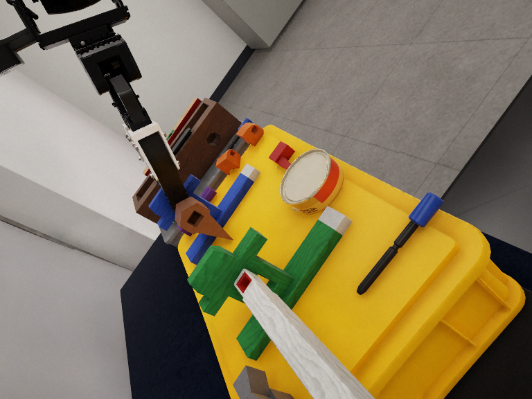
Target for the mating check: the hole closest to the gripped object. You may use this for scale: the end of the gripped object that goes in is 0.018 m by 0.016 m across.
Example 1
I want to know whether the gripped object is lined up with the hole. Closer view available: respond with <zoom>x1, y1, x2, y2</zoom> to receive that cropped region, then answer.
<zoom>150, 200, 290, 340</zoom>
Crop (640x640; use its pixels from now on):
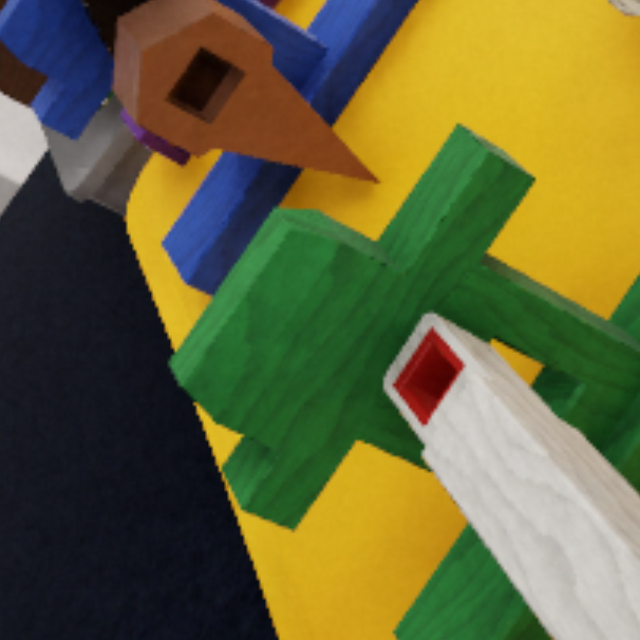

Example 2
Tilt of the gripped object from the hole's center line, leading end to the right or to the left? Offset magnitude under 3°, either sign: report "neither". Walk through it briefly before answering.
Leading end at x=429, y=357
50 mm back along its center line: x=520, y=466
If it were straight, that would be at x=538, y=489
The difference has a component of 17.5 px to the left
At about 5.26 px/mm, that's 17.5 / 5.26 = 3.3 mm
Its back end leans asin(3.3 / 50) = 4° that way, so its leading end points to the right
=> Right

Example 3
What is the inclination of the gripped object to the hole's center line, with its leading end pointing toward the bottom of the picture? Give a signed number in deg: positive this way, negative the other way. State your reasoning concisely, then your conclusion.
Leading end at x=429, y=357
50 mm back along its center line: x=520, y=466
If it were straight, that would be at x=538, y=489
The difference has a component of 27.3 px toward the top of the picture
At about 4.8 px/mm, that's 27.3 / 4.8 = 5.7 mm
Its back end leans asin(5.7 / 50) = 7° that way, so its leading end points toward the bottom of the picture
=> 7

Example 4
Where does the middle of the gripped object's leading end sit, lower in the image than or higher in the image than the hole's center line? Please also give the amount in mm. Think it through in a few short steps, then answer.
Leading end at x=429, y=357, hole at x=205, y=86
Gap along the axis ≈ 167.0 mm
Pushed straight in, it lands at x=207, y=85
Its miss has a component of 0.7 px toward the top of the picture
Scale that way ≈ 3.2 px/mm
Offset = 0.7 / 3.2 = 0.2 mm
=> Higher, 0.2 mm

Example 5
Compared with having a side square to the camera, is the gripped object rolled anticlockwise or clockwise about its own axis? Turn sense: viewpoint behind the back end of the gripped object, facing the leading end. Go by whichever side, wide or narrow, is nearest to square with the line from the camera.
Anticlockwise

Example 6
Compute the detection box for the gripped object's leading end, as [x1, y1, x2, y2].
[381, 309, 477, 404]

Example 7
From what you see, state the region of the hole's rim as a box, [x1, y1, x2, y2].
[164, 46, 246, 125]

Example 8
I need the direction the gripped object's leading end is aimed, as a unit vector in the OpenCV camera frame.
[-0.37, -0.19, 0.91]

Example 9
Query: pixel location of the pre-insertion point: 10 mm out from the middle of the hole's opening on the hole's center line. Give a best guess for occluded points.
x=215, y=97

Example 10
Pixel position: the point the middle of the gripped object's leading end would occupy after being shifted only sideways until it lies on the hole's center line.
x=427, y=358
